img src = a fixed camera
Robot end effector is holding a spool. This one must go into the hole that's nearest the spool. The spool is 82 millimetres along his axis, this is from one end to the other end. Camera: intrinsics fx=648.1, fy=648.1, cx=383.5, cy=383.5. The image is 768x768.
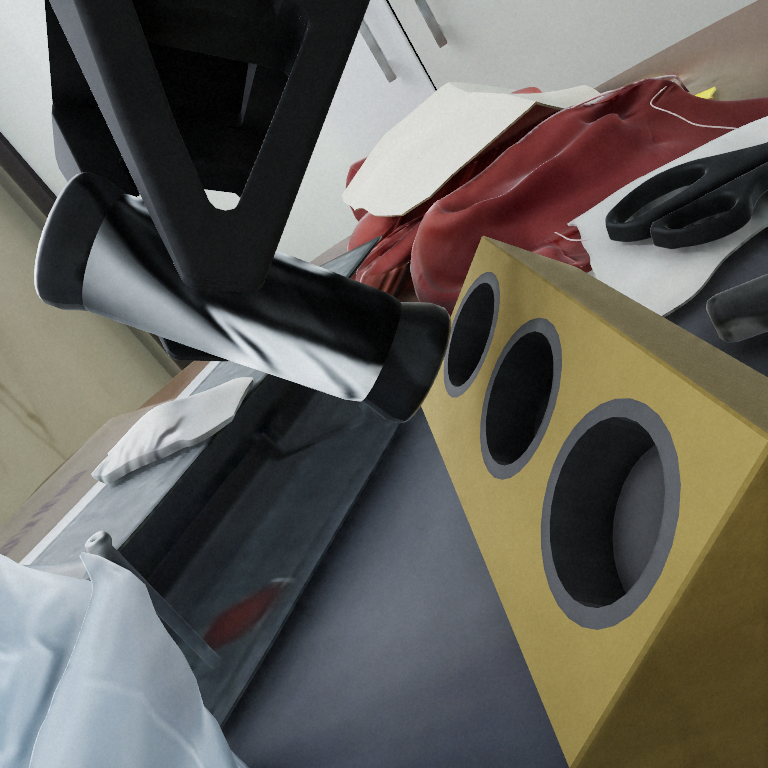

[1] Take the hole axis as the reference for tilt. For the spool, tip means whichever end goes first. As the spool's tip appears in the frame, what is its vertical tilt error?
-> Tip tilted down
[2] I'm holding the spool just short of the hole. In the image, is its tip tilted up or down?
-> Down
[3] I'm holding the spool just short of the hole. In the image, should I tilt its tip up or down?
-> Up
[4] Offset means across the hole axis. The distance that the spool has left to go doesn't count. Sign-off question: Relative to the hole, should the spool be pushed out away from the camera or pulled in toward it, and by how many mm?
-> In toward the camera, 6 mm
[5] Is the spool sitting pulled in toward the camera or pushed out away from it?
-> Pushed out away from the camera, 6 mm.
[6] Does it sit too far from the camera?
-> Yes.
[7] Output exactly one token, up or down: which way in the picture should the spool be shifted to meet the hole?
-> down
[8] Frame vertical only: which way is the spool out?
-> Toward the top
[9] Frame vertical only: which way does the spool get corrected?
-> Toward the bottom
